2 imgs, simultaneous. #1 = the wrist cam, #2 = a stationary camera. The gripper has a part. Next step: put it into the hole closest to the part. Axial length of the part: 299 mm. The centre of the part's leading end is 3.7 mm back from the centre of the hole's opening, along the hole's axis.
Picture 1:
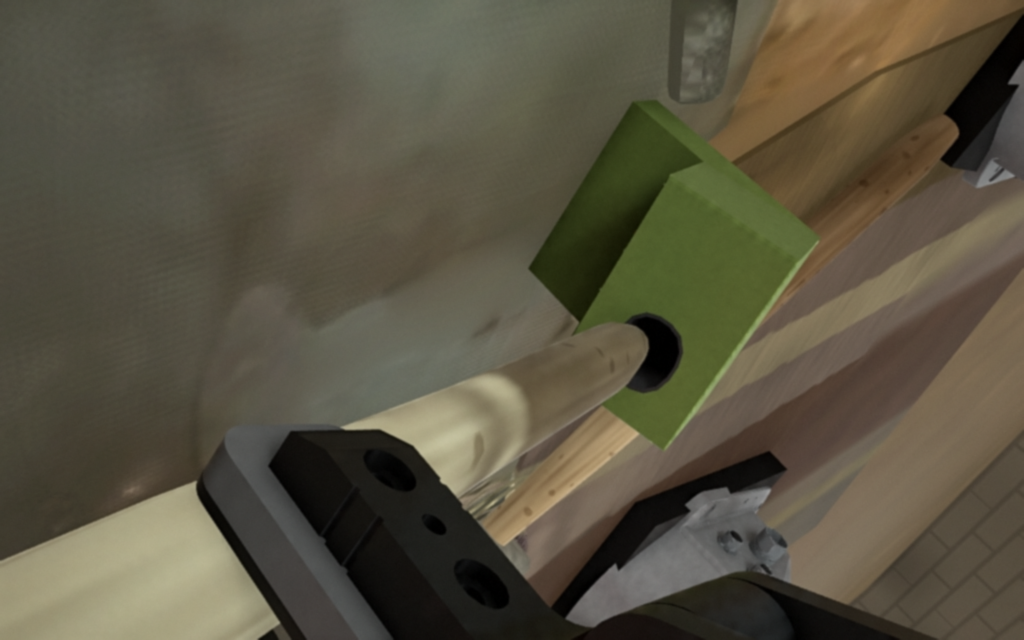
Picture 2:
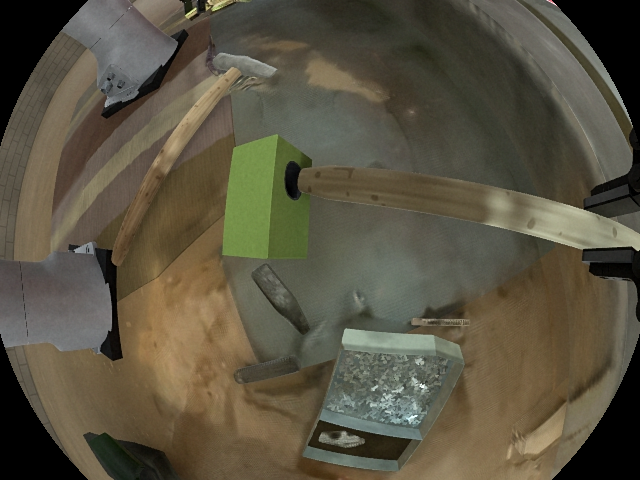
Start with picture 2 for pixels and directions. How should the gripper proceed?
Tilt the part's tail end 9° toward the top of the picture and 3° to the far side, pivoting on its leading end. Move the part 0.7 mm toward the top of the picture and 5.2 mm to the near side. Then slide it straight in.
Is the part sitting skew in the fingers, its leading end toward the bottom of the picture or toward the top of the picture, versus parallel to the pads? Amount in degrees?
1° down
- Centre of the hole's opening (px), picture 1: (644, 353)
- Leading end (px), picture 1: (624, 349)
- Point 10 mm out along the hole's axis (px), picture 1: (633, 362)
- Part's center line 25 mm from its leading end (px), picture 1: (601, 362)
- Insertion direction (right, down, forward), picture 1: [0.43, -0.24, 0.87]
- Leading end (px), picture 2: (303, 180)
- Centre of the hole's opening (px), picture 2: (294, 180)
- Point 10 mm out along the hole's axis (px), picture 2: (307, 178)
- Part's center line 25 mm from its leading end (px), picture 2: (339, 182)
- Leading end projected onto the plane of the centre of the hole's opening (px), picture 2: (298, 181)
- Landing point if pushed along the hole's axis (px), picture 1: (629, 346)
